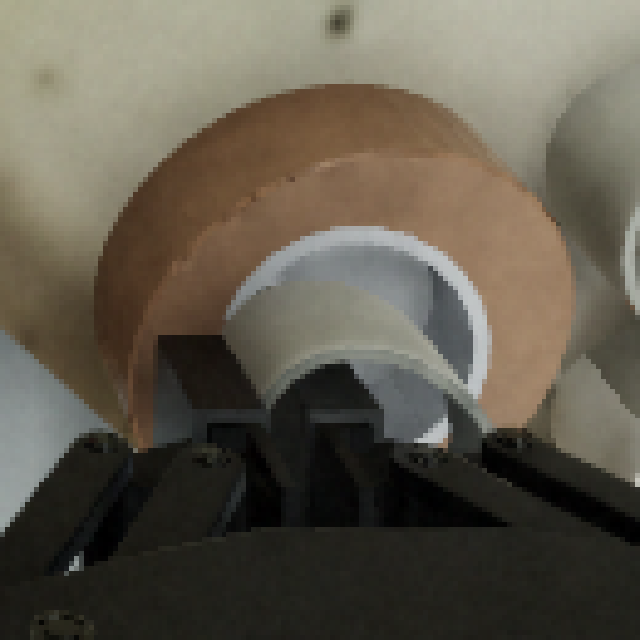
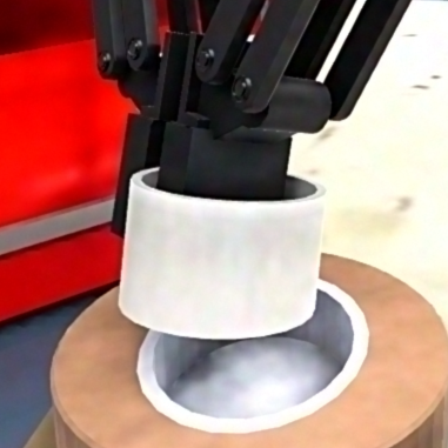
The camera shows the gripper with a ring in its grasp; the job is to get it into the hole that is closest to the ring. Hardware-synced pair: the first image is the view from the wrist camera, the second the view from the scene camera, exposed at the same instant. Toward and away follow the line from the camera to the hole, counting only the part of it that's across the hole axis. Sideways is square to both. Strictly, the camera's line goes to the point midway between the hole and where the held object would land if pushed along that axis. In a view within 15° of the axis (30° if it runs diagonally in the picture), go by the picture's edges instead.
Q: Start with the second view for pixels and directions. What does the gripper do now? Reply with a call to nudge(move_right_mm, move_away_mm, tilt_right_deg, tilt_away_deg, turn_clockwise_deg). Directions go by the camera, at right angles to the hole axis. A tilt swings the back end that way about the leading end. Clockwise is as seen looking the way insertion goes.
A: nudge(5.1, -2.5, -8, -15, 0)
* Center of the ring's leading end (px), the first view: (333, 407)
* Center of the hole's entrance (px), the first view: (356, 354)
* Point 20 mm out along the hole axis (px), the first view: (435, 478)
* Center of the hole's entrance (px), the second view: (255, 341)
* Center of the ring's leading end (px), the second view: (219, 303)
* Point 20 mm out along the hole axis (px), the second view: (252, 216)
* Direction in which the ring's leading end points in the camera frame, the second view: [-0.10, 0.99, 0.03]
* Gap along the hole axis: 5.1 mm
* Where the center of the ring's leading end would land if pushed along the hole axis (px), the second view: (220, 333)
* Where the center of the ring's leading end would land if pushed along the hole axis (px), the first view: (316, 377)
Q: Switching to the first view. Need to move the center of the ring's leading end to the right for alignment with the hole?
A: Yes
